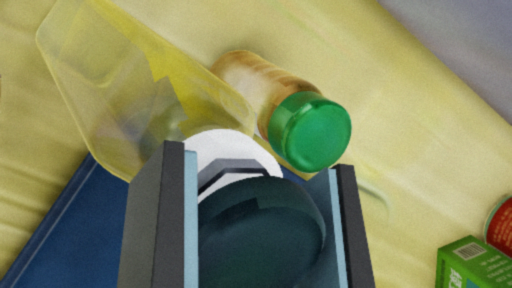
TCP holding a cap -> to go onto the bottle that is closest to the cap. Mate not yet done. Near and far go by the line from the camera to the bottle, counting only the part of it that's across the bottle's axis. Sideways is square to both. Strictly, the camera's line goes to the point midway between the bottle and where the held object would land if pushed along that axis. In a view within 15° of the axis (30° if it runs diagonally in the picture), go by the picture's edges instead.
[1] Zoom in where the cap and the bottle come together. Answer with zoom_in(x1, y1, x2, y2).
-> zoom_in(140, 38, 390, 288)
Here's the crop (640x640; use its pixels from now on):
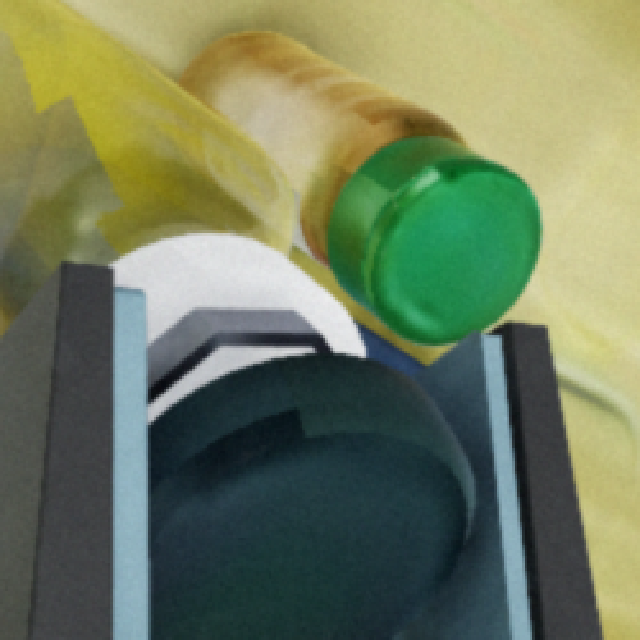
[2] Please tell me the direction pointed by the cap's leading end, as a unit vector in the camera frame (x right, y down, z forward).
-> [-0.29, -0.52, 0.80]
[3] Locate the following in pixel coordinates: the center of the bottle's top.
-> [243, 458]
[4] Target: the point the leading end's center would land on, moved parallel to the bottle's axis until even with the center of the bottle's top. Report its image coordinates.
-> [243, 459]
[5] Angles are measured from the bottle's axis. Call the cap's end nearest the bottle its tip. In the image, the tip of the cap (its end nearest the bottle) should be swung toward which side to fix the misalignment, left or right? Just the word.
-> left
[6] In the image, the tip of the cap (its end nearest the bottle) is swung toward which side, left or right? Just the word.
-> right
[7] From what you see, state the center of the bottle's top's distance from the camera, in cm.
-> 13.2 cm
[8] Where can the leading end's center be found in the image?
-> [274, 496]
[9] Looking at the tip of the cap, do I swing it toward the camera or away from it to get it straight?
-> Away
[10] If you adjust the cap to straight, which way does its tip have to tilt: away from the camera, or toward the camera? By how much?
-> Away from the camera, 3 degrees
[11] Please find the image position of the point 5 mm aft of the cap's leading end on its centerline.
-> [291, 534]
